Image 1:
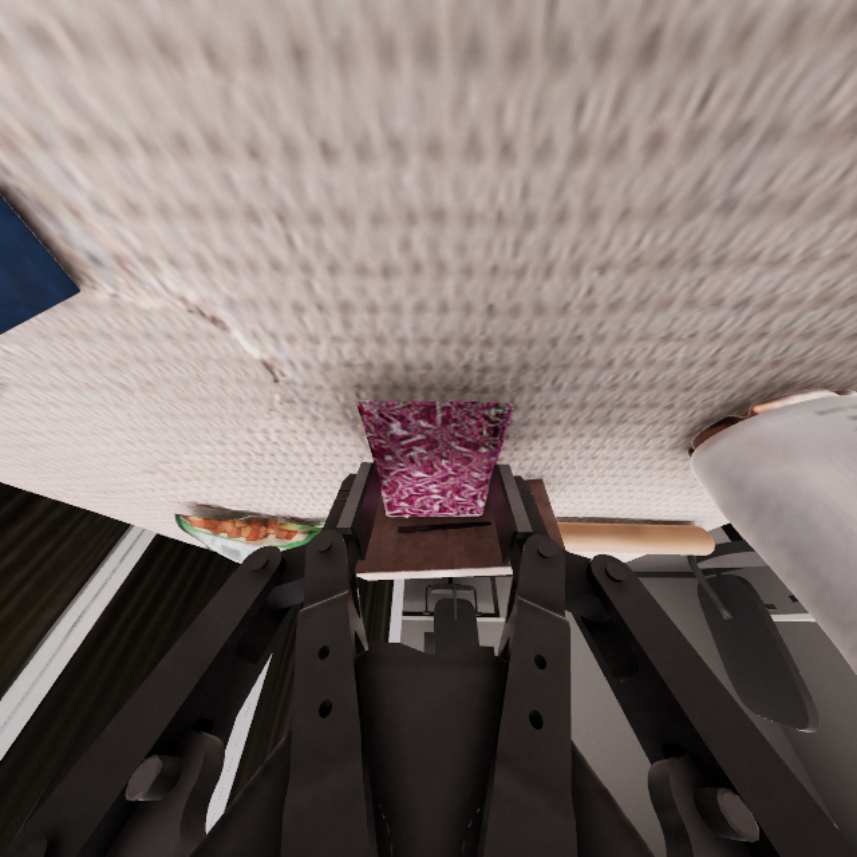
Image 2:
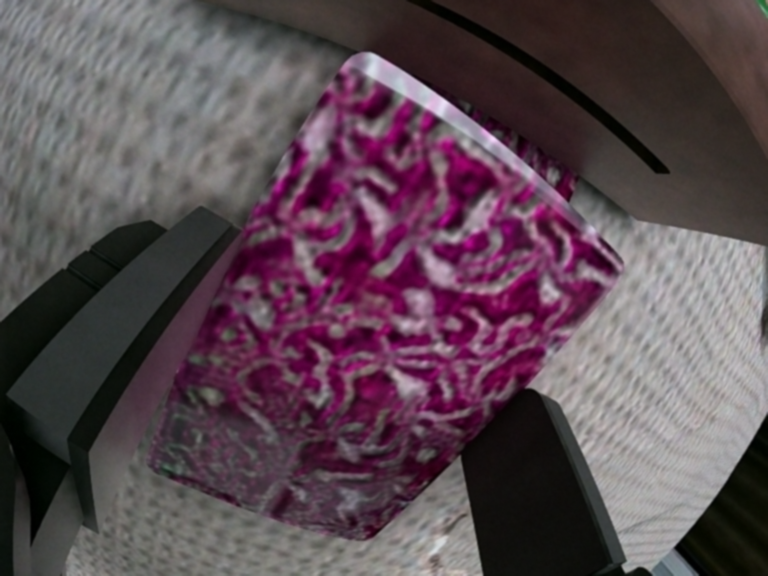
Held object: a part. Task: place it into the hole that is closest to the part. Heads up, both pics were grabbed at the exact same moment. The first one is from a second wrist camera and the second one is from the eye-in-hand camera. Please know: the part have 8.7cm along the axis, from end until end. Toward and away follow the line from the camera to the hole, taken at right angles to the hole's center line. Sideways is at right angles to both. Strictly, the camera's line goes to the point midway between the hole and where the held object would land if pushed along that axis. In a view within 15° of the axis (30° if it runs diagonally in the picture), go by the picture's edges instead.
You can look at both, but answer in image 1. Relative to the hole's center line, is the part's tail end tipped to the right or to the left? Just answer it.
Right
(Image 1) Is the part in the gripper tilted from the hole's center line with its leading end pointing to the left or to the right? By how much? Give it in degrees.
11.1 degrees left
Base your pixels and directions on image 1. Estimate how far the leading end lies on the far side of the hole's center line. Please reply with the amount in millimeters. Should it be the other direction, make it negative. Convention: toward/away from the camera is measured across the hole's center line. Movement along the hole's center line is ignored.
4
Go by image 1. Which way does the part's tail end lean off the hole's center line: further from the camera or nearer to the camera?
Further
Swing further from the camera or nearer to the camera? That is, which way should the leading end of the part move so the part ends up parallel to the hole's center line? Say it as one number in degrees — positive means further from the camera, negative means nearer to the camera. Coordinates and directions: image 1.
3.1
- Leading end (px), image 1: (434, 516)
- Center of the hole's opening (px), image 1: (443, 527)
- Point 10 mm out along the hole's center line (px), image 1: (441, 522)
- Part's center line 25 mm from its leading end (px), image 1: (434, 494)
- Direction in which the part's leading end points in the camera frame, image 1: [0.02, 0.72, 0.70]
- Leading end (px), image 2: (525, 163)
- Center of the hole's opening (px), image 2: (545, 71)
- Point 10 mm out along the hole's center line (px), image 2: (524, 127)
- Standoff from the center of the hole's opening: 14 mm
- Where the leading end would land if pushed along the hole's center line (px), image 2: (554, 88)
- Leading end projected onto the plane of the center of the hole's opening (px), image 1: (437, 523)
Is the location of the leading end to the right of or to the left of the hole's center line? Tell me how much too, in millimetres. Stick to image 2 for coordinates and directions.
2 mm right
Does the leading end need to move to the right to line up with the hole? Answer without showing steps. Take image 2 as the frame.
No
